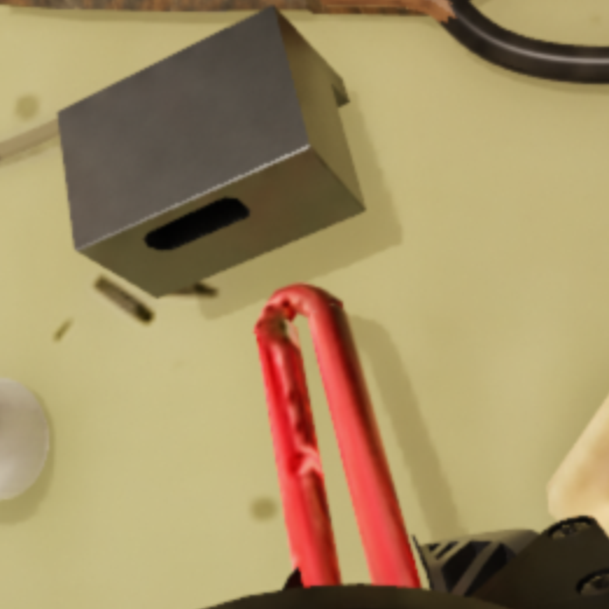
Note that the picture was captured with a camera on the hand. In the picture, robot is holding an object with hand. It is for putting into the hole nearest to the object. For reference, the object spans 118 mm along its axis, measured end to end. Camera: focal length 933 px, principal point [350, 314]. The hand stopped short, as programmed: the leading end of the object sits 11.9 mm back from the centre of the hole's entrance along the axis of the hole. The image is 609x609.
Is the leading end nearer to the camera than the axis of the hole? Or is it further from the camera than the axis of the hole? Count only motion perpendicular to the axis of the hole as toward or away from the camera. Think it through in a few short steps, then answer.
Leading end at [290, 286], hole at [194, 225]
Gap along the axis ≈ 11.9 mm
Pushed straight in, it lands at [279, 241]
Its miss has a component of 32.4 px further from the camera
Scale that way ≈ 2.26 px/mm
Offset = 32.4 / 2.26 = 14.3 mm
So: further
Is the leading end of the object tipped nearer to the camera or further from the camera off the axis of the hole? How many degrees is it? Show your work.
Leading end at [290, 286]
50 mm back along its center line: [332, 495]
If it were straight, that would be at [339, 497]
The difference has a component of 2.6 px nearer to the camera
At about 1.19 px/mm, that's 2.6 / 1.19 = 2.2 mm
Its tail end leans asin(2.2 / 50) = 3° that way, so its leading end points further from the camera
So: 3° further
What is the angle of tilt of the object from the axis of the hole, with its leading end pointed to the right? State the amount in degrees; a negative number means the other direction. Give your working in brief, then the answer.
Leading end at [290, 286]
50 mm back along its center line: [332, 495]
If it were straight, that would be at [339, 497]
The difference has a component of 6.3 px to the left
At about 4.88 px/mm, that's 6.3 / 4.88 = 1.3 mm
Its tail end leans asin(1.3 / 50) = 1° that way, so its leading end points to the right
So: 1
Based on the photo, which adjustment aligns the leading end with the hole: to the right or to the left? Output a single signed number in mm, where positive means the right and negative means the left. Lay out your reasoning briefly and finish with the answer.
Leading end at [290, 286], hole at [194, 225]
Gap along the axis ≈ 11.9 mm
Pushed straight in, it lands at [279, 241]
Its miss has a component of 80.0 px to the right
Scale that way ≈ 4.45 px/mm
Offset = 80.0 / 4.45 = 18.0 mm
So: -18.0
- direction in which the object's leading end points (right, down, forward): [-0.20, -0.87, 0.45]
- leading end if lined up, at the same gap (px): [203, 273]
